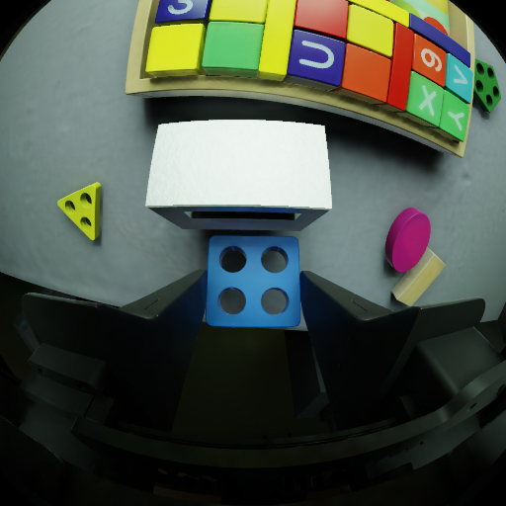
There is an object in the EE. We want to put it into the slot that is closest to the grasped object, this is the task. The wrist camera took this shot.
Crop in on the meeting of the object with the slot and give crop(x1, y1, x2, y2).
crop(150, 190, 340, 380)
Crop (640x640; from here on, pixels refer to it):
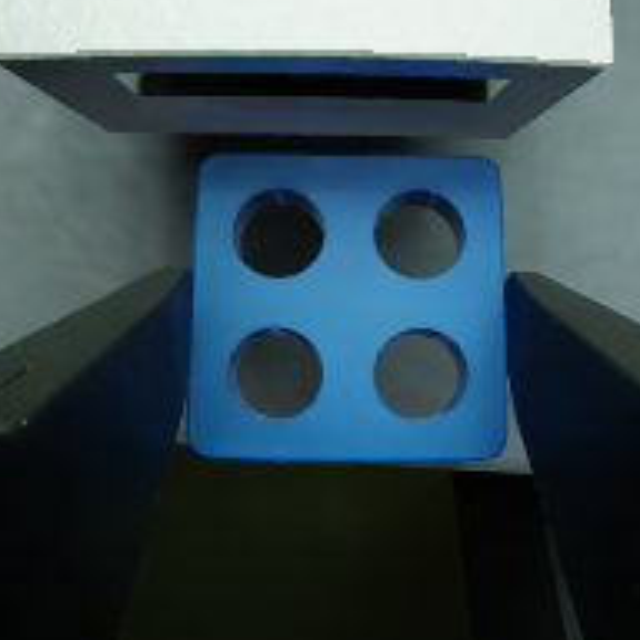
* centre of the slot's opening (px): (311, 86)
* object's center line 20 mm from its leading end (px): (348, 293)
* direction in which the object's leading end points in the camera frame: [0.01, -0.97, 0.24]
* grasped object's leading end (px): (349, 161)
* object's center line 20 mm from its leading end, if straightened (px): (347, 294)
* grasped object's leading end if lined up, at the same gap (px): (309, 143)
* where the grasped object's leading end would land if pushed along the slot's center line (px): (350, 112)
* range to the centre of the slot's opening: 10.1 cm
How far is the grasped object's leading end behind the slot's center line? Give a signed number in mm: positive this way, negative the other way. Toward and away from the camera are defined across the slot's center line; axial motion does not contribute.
17.3
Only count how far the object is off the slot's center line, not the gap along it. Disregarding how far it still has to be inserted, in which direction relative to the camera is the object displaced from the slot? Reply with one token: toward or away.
away
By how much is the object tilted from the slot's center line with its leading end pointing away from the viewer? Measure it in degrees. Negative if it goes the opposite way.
10
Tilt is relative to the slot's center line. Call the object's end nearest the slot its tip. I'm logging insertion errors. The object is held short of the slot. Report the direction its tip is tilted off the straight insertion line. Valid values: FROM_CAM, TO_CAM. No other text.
FROM_CAM
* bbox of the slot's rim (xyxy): [111, 73, 510, 102]
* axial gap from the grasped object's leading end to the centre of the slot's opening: 7.6 mm
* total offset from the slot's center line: 18.1 mm
